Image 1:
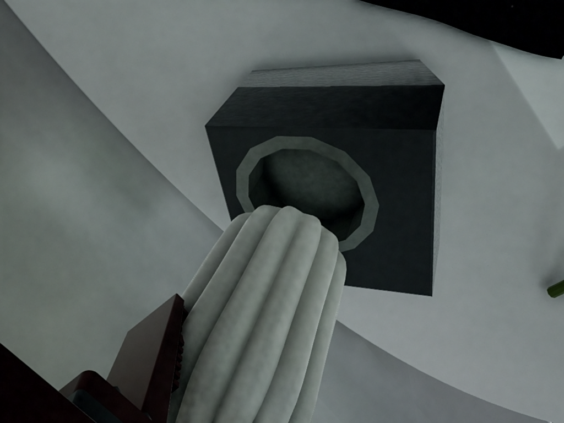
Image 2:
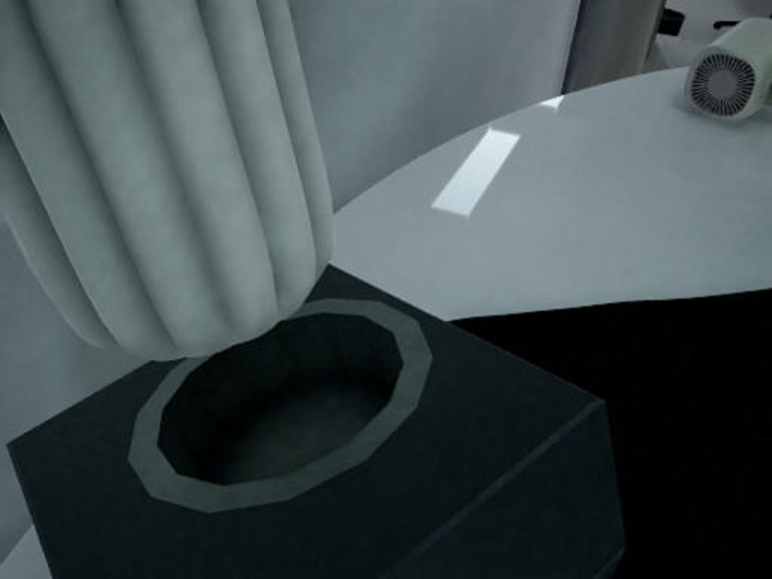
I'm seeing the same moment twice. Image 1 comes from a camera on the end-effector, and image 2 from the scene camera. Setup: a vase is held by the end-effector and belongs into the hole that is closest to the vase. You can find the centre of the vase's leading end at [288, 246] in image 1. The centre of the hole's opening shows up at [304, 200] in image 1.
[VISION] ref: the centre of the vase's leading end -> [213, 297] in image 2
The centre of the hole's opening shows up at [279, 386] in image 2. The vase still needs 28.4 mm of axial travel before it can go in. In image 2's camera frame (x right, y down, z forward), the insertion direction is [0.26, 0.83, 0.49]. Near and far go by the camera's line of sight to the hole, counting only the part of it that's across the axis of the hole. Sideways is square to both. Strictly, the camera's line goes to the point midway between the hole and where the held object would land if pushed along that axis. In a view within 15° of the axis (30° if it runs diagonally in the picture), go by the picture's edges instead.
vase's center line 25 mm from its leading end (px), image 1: [272, 283]
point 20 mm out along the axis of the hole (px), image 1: [292, 226]
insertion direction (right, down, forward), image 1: [0.31, -0.61, 0.73]
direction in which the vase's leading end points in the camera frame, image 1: [0.28, -0.56, 0.78]
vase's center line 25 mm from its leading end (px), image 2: [174, 187]
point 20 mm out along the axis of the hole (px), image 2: [248, 317]
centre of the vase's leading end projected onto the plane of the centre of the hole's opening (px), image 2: [260, 399]
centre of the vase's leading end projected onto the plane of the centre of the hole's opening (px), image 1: [305, 208]
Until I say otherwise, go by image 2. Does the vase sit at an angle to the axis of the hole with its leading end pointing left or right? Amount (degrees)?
5 degrees left
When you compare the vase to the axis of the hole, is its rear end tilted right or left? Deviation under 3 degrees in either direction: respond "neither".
right
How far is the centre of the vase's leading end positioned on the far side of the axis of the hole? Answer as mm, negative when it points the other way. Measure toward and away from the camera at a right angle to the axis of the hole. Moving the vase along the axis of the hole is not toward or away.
-1.4
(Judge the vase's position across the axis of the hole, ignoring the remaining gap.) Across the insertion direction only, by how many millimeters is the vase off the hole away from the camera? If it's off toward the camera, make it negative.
-1.4 mm
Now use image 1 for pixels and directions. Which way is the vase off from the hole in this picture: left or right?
right
